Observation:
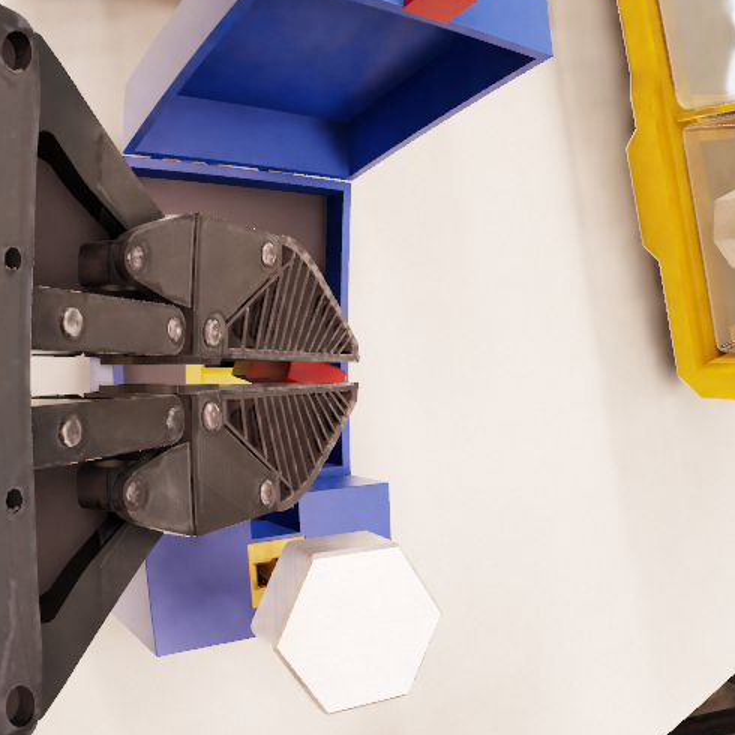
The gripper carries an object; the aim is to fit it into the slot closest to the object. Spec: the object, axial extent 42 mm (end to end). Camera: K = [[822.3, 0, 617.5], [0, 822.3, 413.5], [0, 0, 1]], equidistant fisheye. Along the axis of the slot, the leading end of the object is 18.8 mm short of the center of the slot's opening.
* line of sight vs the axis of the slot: 22.2°
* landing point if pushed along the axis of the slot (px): [225, 374]
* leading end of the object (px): [250, 374]
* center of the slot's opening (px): [225, 357]
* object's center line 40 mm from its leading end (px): [314, 375]
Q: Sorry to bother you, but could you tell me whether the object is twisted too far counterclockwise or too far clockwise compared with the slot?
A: Clockwise
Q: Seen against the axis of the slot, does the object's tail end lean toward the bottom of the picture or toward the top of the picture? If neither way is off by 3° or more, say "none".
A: none
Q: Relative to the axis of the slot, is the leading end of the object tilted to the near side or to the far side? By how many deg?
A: far side, 1.3°
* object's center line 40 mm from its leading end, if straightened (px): [317, 374]
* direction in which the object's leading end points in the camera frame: [-0.75, -0.05, 0.66]
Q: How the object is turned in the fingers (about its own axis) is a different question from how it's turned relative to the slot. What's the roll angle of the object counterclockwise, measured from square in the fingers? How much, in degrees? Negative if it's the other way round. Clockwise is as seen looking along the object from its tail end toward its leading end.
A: -19.4
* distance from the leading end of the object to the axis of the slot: 4.8 mm
